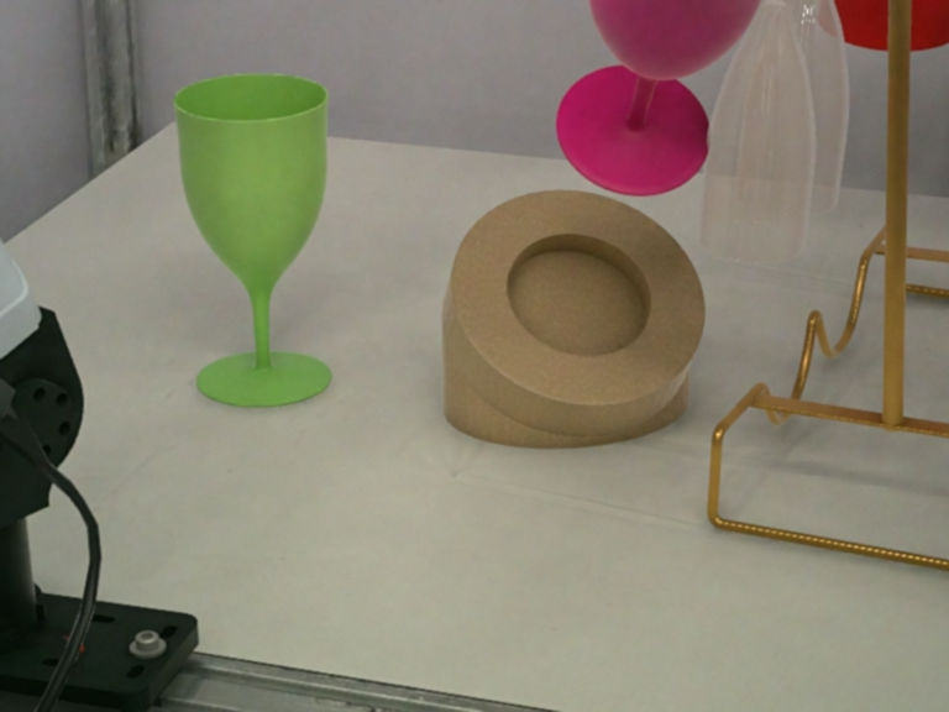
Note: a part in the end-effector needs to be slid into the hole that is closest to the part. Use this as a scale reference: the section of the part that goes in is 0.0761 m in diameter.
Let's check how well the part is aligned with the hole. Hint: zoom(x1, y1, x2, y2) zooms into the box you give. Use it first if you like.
zoom(290, 0, 870, 580)
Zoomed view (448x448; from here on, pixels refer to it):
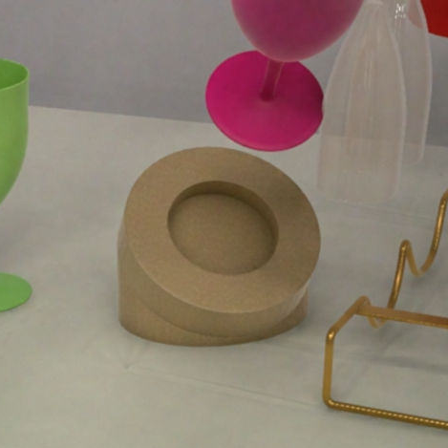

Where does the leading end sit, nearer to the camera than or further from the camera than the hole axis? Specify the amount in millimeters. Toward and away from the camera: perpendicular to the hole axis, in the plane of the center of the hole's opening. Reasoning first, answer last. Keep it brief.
Leading end at (265, 101), hole at (223, 227)
Gap along the axis ≈ 142.4 mm
Pushed straight in, it lands at (220, 227)
Its miss has a component of 1.0 px nearer to the camera
Scale that way ≈ 1.18 px/mm
Offset = 1.0 / 1.18 = 0.8 mm
Final answer: nearer, 0.8 mm

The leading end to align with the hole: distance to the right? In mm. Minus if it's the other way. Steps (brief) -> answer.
Leading end at (265, 101), hole at (223, 227)
Gap along the axis ≈ 142.4 mm
Pushed straight in, it lands at (220, 227)
Its miss has a component of 2.7 px to the left
Scale that way ≈ 1.46 px/mm
Offset = 2.7 / 1.46 = 1.8 mm
Final answer: 1.8

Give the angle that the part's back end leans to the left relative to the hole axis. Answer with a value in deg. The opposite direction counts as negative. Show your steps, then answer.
Leading end at (265, 101)
50 mm back along its center line: (277, 55)
If it were straight, that would be at (282, 51)
The difference has a component of 3.8 px to the left
At about 1.64 px/mm, that's 3.8 / 1.64 = 2.3 mm
Its back end leans asin(2.3 / 50) = 3° that way, so its leading end points to the right
Final answer: 3

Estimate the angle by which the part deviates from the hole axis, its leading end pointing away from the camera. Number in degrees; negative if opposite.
5

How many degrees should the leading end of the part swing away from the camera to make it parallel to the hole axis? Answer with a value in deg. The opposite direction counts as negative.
-5

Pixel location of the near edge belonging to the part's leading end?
(248, 148)

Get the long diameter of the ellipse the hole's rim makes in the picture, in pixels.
114 px

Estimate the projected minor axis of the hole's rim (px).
91 px

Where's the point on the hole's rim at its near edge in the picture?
(207, 271)

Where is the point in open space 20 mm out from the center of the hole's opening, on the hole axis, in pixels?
(229, 210)

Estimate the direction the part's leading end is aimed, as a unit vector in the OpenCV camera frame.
[-0.10, 0.48, 0.87]

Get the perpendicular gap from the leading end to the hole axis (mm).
2.1 mm

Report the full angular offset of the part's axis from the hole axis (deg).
6 deg
